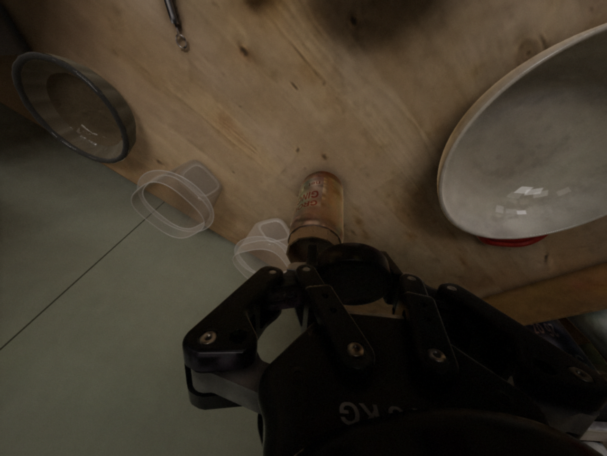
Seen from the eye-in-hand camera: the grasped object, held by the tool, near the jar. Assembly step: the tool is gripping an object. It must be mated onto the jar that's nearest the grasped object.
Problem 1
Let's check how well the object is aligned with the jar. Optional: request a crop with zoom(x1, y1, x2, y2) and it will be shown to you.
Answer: zoom(210, 140, 470, 400)
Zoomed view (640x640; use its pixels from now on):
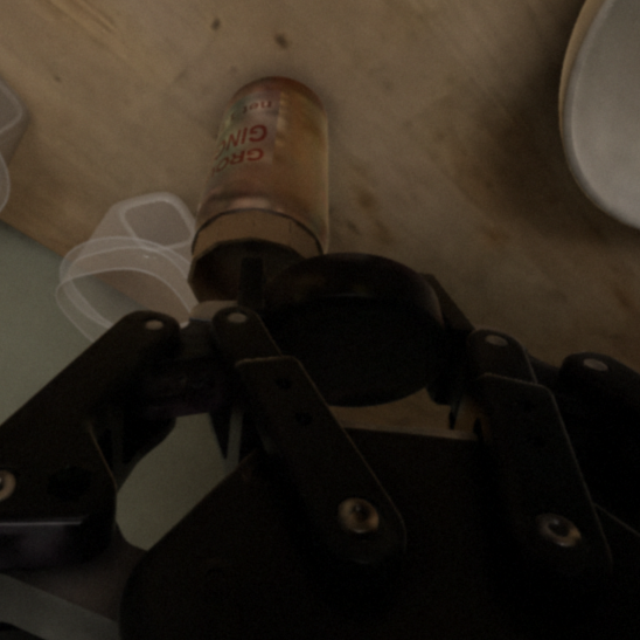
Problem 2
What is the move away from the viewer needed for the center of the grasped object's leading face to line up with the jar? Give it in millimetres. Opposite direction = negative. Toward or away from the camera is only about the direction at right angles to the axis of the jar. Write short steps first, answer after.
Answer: Leading end at (345, 313), jar at (254, 284)
Gap along the axis ≈ 15.9 mm
Pushed straight on, it lands at (343, 270)
Its miss has a component of 19.1 px toward the viewer
Scale that way ≈ 2.19 px/mm
Offset = 19.1 / 2.19 = 8.7 mm
Answer: 8.7
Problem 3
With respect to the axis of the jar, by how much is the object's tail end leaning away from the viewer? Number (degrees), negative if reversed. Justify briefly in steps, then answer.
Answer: Leading end at (345, 313)
10 mm back along its center line: (348, 343)
If it were straight, that would be at (347, 344)
The difference has a component of 0.2 px toward the viewer
At about 2.27 px/mm, that's 0.2 / 2.27 = 0.1 mm
Its tail end leans asin(0.1 / 10) = 1° that way, so its leading end points away from the viewer
Answer: -1
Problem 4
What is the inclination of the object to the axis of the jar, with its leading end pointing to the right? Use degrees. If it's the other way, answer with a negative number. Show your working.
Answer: Leading end at (345, 313)
10 mm back along its center line: (348, 343)
If it were straight, that would be at (347, 344)
The difference has a component of 0.7 px to the right
At about 3.94 px/mm, that's 0.7 / 3.94 = 0.2 mm
Its tail end leans asin(0.2 / 10) = 1° that way, so its leading end points to the left
Answer: -1
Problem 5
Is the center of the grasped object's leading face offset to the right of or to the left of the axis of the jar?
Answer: Right
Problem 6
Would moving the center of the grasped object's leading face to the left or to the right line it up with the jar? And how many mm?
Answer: 26.9 mm left
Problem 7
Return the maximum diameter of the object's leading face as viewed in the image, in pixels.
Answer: 180
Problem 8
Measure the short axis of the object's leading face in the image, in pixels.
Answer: 112
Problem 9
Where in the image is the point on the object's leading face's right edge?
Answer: (437, 317)
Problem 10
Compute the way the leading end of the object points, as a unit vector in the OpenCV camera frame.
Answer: [0.11, -0.66, 0.75]
